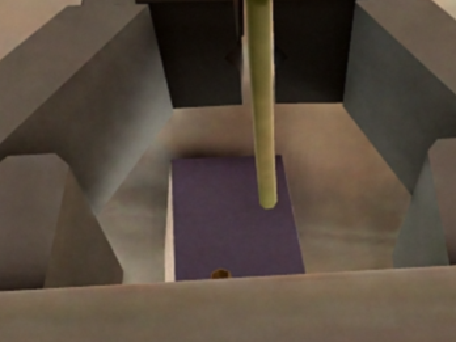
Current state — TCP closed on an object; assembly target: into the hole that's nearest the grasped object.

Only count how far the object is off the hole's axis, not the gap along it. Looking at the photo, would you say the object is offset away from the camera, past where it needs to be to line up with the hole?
Yes

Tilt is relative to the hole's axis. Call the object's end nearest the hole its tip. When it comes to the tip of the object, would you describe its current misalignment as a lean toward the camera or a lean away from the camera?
Away

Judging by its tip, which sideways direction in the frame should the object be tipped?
Left

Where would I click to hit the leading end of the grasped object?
(268,201)

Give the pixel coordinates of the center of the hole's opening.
(221,278)

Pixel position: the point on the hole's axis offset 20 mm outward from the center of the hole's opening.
(229,232)

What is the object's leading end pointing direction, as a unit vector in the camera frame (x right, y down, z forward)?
[-0.05, 0.62, 0.78]

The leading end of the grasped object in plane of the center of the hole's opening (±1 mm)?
No

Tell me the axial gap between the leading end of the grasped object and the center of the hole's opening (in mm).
33 mm

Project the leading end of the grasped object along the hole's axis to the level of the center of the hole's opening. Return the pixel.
(250,278)
